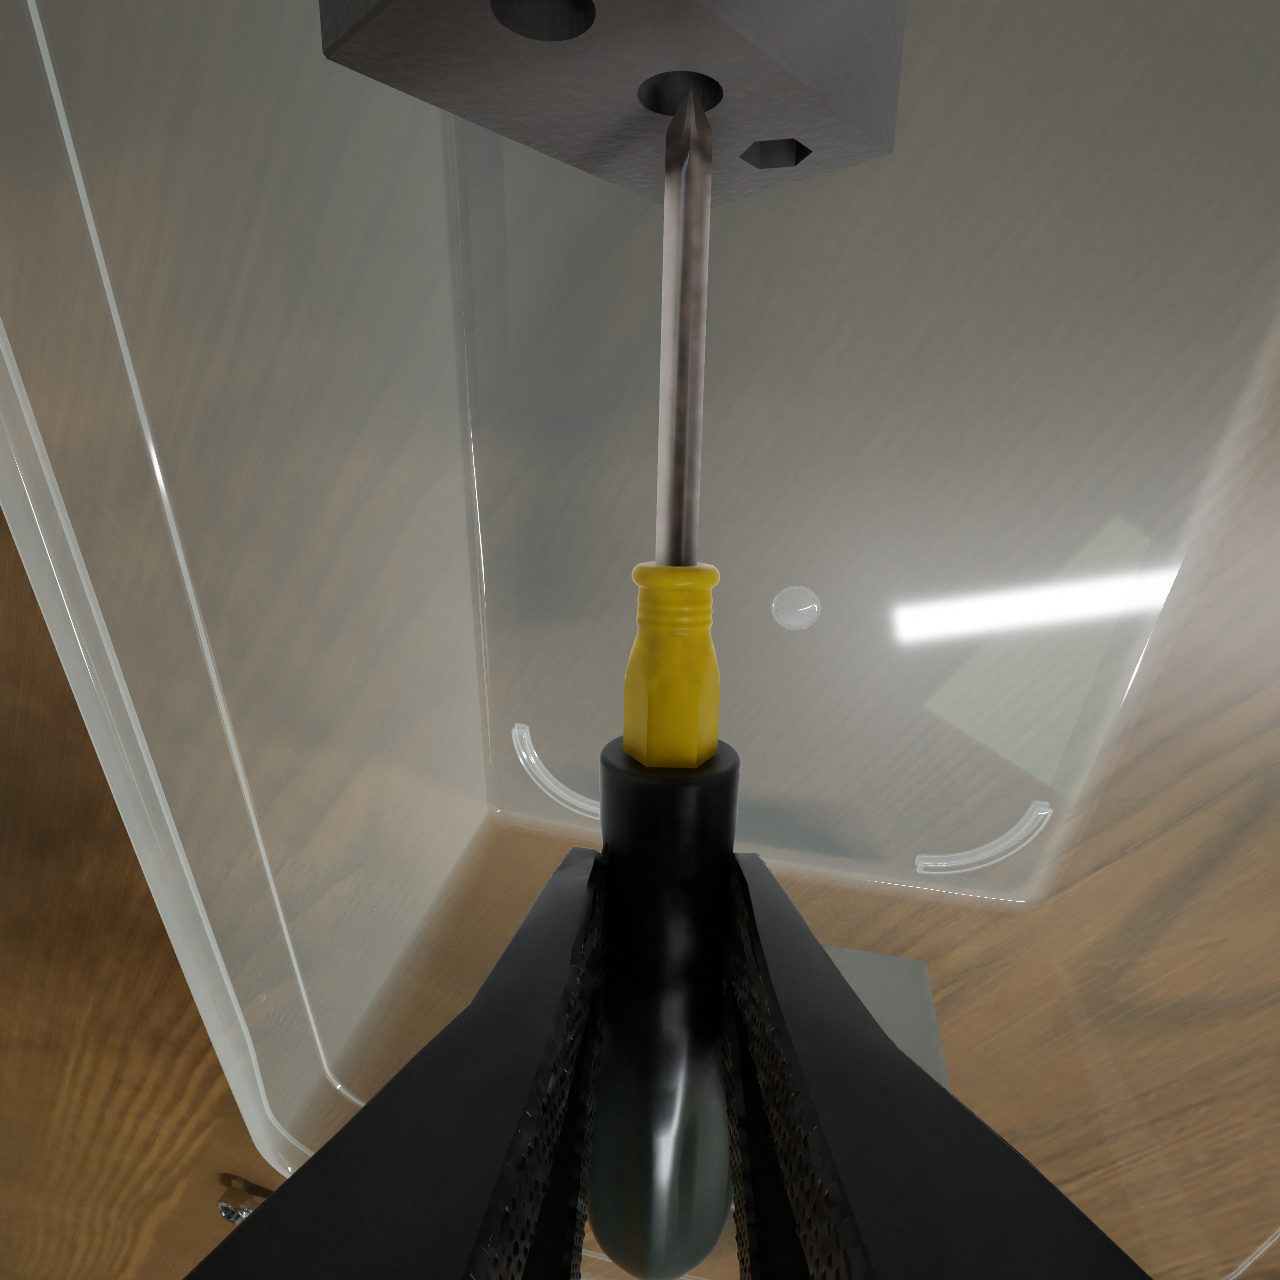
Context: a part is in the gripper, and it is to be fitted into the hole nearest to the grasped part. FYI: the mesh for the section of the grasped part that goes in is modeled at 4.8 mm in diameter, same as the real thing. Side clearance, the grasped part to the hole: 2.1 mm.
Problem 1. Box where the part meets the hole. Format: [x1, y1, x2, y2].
[440, 0, 970, 530]
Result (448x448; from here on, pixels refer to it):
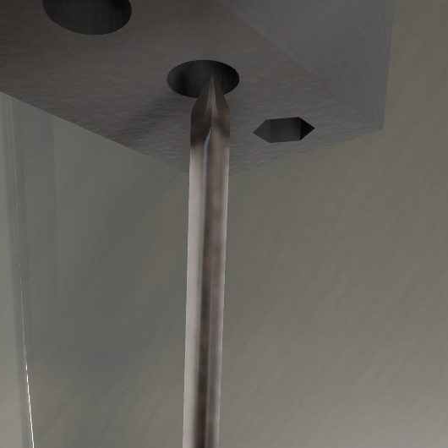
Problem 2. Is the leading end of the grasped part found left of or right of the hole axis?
Right
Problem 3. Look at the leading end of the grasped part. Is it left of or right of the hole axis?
Right
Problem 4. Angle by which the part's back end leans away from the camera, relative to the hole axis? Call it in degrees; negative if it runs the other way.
-1.0
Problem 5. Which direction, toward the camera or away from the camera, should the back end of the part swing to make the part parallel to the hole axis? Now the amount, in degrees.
Away, 1.0°
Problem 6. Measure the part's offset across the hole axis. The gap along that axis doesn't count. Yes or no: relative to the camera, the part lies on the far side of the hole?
No
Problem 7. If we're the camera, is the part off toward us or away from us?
toward us
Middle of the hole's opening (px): (202, 80)
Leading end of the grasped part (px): (212, 78)
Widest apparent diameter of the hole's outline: 73 px
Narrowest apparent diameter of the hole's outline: 39 px
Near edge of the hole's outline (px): (203, 59)
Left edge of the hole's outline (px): (166, 80)
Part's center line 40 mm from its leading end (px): (201, 416)
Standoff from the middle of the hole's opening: 1 mm
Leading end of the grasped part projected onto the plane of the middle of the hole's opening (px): (212, 66)
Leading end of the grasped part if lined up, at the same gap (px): (202, 91)
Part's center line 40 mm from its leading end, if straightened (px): (201, 416)
